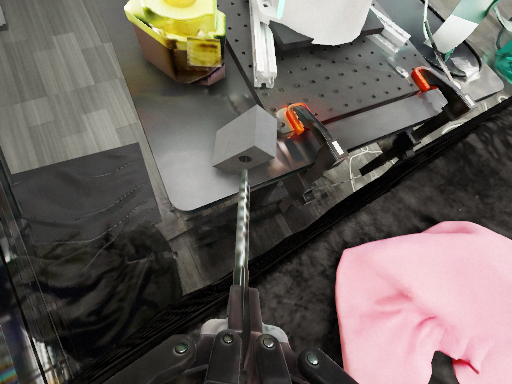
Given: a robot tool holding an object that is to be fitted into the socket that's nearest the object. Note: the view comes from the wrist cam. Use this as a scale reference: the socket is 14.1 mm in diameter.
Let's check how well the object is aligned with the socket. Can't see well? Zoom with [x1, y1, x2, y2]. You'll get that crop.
[180, 140, 280, 240]
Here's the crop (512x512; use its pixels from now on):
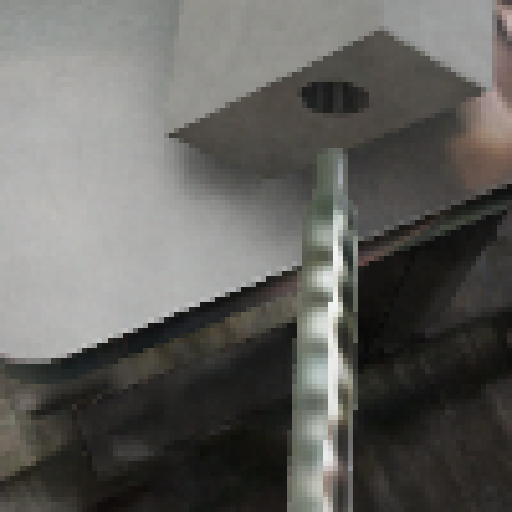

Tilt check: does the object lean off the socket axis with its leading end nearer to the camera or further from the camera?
Further

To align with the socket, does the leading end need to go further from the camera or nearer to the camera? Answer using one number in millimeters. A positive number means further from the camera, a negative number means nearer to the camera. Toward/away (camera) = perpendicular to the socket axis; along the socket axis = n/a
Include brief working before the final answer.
Leading end at [332, 159], socket at [334, 98]
Gap along the axis ≈ 14.9 mm
Pushed straight in, it lands at [337, 89]
Its miss has a component of 8.8 px nearer to the camera
Scale that way ≈ 2.45 px/mm
Offset = 8.8 / 2.45 = 3.6 mm
Final answer: 3.6

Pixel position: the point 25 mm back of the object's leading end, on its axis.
[328, 266]

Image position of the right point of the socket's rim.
[370, 101]

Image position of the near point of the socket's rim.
[336, 80]

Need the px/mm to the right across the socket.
5.1

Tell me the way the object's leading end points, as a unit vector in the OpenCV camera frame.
[0.00, -0.82, 0.57]
